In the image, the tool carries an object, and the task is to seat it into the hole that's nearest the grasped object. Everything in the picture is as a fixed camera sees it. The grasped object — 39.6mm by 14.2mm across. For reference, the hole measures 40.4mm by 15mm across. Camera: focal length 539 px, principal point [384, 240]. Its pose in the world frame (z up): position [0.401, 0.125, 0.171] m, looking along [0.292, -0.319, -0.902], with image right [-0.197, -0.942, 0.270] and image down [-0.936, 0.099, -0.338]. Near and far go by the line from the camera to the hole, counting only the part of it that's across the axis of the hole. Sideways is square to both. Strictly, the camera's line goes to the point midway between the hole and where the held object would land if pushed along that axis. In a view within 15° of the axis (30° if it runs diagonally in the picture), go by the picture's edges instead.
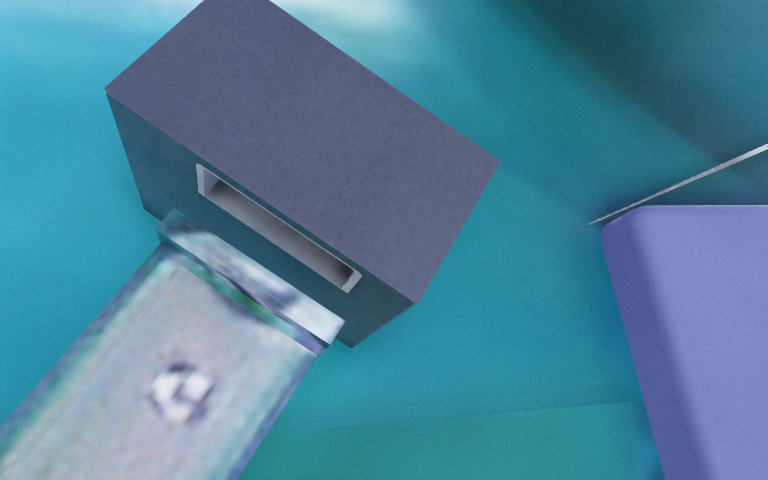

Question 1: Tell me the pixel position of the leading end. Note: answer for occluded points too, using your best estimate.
[258, 273]
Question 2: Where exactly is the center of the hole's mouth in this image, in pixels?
[276, 231]
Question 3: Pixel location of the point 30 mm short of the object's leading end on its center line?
[160, 404]
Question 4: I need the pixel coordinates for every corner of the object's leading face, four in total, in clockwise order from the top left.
[173, 206], [346, 320], [334, 333], [180, 231]
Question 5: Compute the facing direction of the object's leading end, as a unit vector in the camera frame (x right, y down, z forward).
[0.50, -0.76, 0.41]
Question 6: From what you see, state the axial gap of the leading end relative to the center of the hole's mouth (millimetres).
13.6 mm
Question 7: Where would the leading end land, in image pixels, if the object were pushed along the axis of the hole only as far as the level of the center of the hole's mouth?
[296, 224]
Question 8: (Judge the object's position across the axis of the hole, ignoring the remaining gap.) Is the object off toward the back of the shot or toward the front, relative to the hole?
Toward the front
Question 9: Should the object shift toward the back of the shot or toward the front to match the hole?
Toward the back
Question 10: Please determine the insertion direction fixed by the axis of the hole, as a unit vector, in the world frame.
[0.74, -0.68, 0.00]
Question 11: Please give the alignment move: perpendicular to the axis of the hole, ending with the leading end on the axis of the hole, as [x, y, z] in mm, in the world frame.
[2.7, 2.9, -10.9]
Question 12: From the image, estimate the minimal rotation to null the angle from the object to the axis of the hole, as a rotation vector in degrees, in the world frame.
[1, 1, 0]
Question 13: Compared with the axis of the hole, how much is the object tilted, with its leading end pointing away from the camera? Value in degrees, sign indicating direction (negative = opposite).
-1.1
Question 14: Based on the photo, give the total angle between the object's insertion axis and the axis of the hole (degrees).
1.1°
